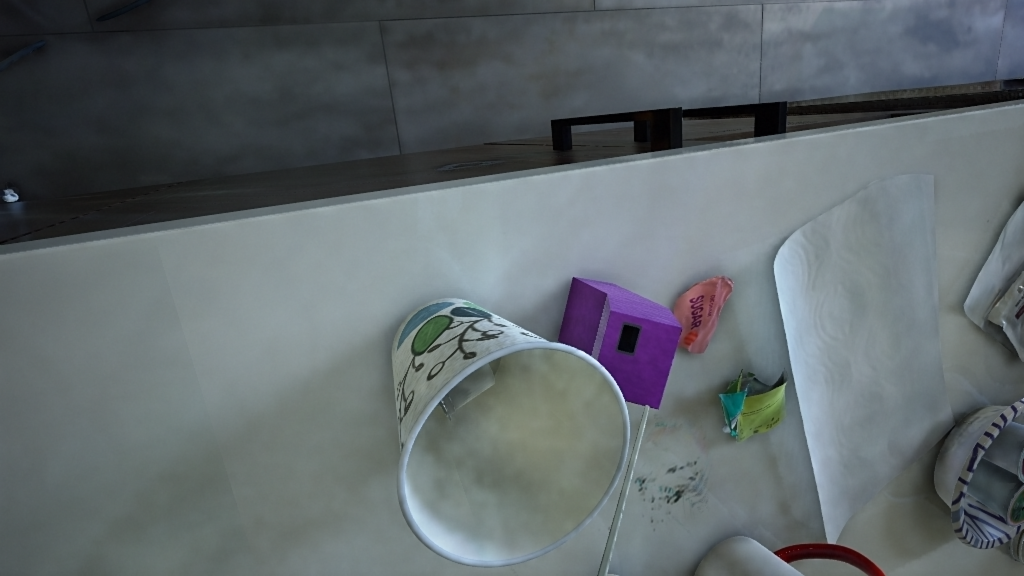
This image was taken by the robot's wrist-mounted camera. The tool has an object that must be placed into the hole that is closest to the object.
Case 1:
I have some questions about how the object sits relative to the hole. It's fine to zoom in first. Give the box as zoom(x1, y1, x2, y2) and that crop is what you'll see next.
zoom(570, 290, 750, 470)
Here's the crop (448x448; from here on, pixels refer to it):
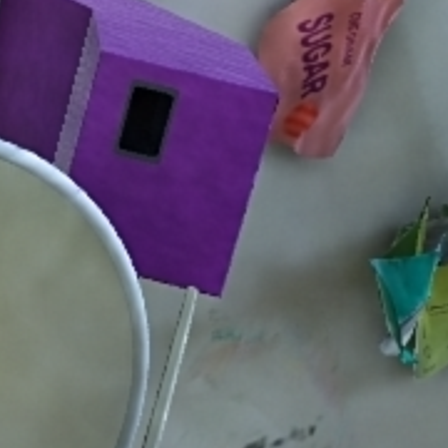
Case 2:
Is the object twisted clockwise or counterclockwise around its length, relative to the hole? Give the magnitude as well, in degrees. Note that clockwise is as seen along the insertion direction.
Counterclockwise, 4°
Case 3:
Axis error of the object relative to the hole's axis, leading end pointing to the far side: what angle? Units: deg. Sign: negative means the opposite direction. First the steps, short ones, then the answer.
Leading end at (189, 305)
30 mm back along its center line: (160, 411)
If it were straight, that would be at (221, 424)
The difference has a component of 23.0 px to the near side
At about 9.47 px/mm, that's 23.0 / 9.47 = 2.4 mm
Its rear end leans asin(2.4 / 30) = 5° that way, so its leading end points to the far side
Final answer: +5
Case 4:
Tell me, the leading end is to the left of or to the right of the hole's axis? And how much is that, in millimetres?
Left, 1.0 mm
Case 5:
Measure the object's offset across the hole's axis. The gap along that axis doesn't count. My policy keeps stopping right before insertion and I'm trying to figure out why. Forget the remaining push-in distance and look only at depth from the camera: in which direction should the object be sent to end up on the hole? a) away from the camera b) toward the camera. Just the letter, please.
b
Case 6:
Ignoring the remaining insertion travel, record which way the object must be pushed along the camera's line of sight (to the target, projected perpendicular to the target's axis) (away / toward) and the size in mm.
Toward, 1.2 mm
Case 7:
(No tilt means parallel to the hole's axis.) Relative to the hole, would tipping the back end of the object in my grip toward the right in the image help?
Yes
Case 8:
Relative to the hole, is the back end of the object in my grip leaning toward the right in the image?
No
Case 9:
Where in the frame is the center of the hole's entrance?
(145, 121)
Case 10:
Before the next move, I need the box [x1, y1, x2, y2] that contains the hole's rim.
[117, 85, 174, 158]
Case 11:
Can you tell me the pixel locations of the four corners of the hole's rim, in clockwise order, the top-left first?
(134, 85), (174, 95), (157, 158), (117, 148)
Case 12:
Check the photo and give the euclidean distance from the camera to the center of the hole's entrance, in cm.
24.6 cm
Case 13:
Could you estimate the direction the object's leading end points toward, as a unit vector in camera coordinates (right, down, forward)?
[0.33, -0.14, 0.93]
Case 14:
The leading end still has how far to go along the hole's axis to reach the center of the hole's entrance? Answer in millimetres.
79.0 mm
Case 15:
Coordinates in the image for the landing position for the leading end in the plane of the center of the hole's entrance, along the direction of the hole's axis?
(142, 129)
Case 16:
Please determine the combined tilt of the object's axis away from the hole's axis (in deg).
11°
